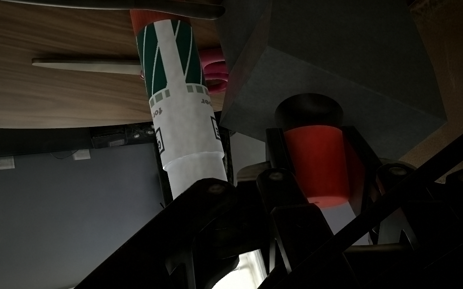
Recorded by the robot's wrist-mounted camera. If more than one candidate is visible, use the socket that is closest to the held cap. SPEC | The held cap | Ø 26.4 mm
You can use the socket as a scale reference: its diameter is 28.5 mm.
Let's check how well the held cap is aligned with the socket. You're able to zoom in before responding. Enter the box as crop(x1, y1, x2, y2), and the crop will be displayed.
crop(200, 20, 400, 220)
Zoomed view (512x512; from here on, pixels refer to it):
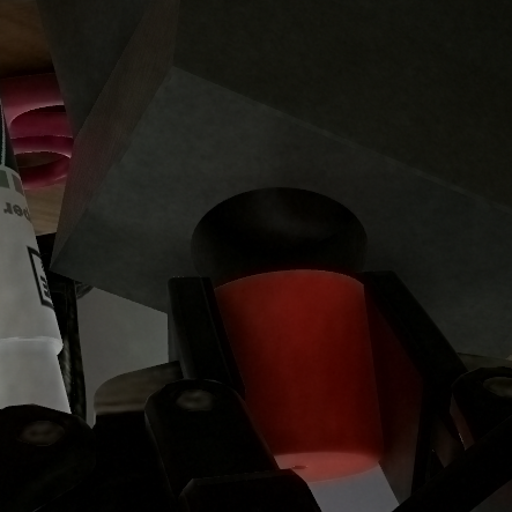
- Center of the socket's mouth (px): (277, 251)
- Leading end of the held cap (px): (280, 302)
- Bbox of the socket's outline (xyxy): [190, 187, 368, 308]
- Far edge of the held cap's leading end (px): (277, 330)
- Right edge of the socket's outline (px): (368, 251)
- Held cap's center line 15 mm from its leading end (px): (290, 394)
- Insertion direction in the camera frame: [0.13, -0.77, 0.63]
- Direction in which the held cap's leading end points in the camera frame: [-0.04, -0.94, 0.35]
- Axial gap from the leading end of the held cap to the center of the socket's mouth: 11.0 mm
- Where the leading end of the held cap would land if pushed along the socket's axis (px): (281, 251)
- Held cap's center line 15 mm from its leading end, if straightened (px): (279, 379)
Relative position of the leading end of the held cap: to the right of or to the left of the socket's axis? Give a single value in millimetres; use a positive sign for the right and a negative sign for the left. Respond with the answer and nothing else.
0.5
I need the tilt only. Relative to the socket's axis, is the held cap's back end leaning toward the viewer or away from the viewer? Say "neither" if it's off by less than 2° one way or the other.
Away
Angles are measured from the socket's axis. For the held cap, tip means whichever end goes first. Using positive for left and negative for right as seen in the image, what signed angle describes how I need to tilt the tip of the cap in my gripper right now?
-6°
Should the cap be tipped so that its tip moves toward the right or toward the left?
Its tip should move toward the right.
